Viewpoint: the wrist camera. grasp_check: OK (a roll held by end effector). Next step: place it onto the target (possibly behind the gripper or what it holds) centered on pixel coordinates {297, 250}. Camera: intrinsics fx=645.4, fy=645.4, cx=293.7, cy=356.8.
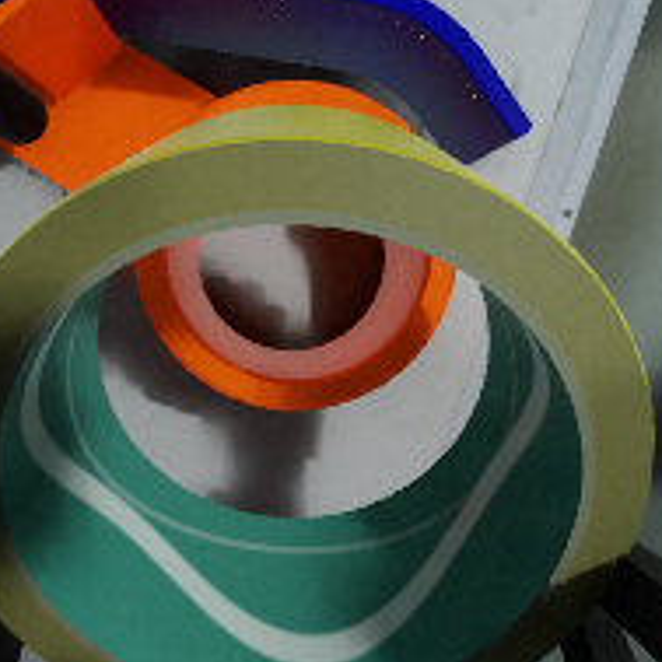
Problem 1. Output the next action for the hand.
Swing the roll's rear end 17.9° up in the image, pivoting on its lower end. Move the roll 1.6 mm right and 22.6 mm up in the image. Then push it straight on.
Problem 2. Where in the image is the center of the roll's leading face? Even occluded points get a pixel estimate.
(292, 362)
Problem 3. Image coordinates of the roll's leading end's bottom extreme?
(293, 550)
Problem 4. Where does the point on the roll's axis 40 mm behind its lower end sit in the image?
(289, 485)
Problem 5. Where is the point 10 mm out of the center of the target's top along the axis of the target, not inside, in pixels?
(298, 248)
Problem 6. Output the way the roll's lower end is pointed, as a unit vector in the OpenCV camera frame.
[0.01, -0.42, 0.91]
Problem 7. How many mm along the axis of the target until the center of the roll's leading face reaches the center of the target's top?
Unclear from nearly end-on: probably 16 to 31 mm. A look from the side would help.
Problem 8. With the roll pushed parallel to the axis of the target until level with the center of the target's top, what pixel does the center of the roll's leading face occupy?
(290, 349)
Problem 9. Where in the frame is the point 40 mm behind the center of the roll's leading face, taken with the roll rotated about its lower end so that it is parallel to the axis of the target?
(299, 401)
